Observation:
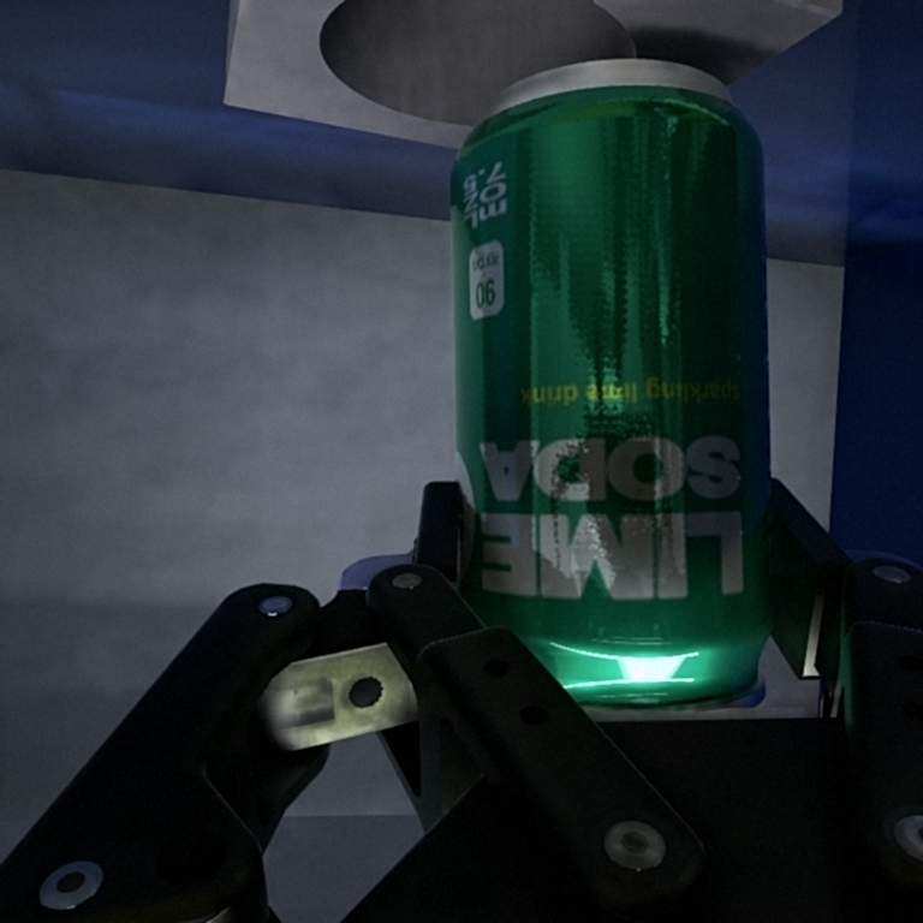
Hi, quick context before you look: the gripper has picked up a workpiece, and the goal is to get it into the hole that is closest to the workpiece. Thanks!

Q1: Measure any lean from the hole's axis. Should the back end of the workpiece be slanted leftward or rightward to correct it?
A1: It should be slanted leftward.

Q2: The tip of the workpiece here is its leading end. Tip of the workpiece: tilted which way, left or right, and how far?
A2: 5° to the left

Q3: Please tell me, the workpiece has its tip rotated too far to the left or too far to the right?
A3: Too far to the left.

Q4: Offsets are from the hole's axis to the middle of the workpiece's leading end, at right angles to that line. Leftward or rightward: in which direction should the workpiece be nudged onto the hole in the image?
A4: Leftward

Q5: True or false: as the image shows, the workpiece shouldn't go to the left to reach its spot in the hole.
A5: False
